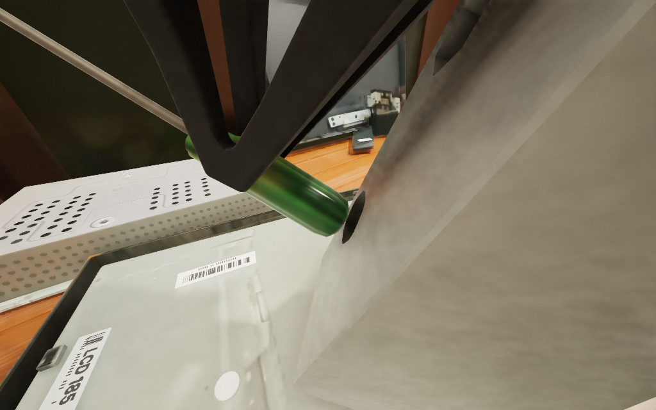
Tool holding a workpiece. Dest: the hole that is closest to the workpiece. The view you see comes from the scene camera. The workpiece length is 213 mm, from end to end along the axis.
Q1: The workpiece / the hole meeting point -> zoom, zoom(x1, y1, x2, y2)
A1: zoom(220, 120, 410, 310)
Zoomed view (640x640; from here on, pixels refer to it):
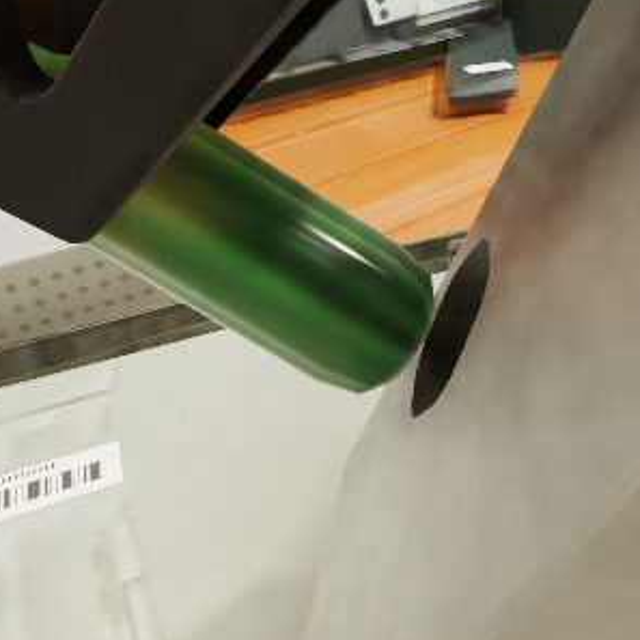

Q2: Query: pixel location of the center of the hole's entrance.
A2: [448, 327]

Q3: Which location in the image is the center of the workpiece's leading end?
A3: [416, 347]

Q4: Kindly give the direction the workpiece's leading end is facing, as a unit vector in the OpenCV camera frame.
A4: [0.85, 0.52, 0.07]

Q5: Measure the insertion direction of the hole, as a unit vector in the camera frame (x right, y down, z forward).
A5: [0.93, 0.37, 0.07]

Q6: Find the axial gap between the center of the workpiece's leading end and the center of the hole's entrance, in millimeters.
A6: 2.3 mm

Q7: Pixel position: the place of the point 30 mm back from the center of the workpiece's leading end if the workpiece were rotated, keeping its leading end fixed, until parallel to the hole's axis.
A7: [170, 250]

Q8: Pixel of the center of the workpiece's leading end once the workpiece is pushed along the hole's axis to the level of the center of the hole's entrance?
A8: [434, 354]

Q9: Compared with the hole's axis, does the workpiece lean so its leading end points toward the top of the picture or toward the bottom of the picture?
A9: down

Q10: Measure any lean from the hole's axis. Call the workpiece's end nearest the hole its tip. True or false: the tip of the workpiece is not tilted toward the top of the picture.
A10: True

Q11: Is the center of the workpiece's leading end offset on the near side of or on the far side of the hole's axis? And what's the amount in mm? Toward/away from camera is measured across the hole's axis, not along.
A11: far side, 2.0 mm

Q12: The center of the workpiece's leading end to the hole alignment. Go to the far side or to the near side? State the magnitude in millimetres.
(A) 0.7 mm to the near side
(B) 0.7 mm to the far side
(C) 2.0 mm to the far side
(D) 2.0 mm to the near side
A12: D
